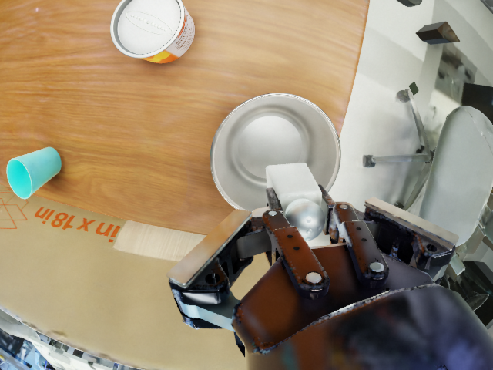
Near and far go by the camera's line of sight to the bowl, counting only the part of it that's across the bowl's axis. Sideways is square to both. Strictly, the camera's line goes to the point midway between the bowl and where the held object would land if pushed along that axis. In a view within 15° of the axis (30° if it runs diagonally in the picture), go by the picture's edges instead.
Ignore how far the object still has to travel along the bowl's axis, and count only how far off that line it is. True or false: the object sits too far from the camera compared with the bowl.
True

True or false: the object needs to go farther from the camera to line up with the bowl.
False

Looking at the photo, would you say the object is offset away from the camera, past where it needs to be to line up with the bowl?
Yes

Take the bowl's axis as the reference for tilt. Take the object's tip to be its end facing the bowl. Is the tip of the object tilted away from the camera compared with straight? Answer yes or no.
yes

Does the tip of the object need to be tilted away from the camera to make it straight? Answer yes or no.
no
